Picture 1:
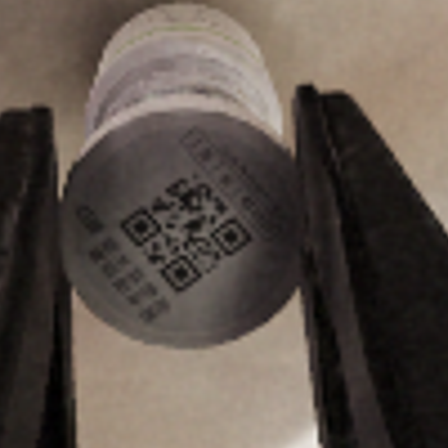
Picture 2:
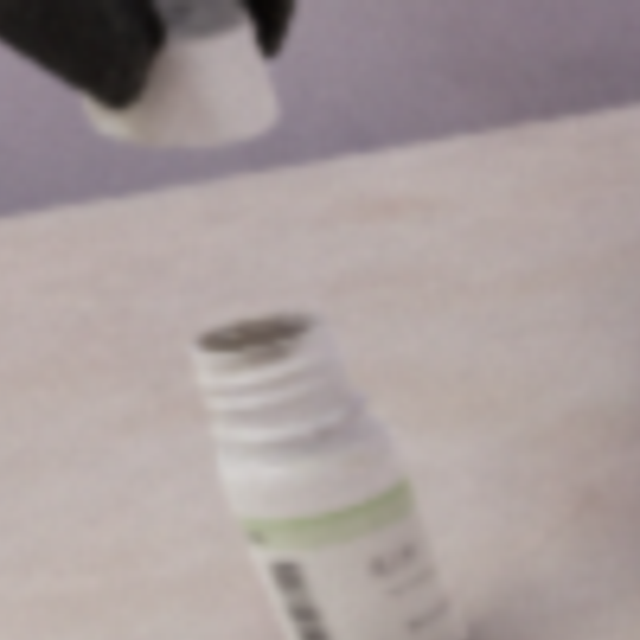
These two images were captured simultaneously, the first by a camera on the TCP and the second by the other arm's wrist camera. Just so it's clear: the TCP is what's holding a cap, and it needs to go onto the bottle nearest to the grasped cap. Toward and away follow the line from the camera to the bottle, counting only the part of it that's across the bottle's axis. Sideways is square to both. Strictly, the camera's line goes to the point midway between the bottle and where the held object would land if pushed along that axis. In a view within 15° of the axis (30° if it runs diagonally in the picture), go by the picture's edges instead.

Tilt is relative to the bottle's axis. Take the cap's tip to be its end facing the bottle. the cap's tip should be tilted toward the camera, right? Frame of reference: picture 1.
yes
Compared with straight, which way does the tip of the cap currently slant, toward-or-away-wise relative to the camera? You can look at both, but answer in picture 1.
Away from the camera
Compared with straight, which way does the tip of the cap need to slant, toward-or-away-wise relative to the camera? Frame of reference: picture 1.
Toward the camera
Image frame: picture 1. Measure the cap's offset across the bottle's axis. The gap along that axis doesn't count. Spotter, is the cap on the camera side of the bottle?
Yes
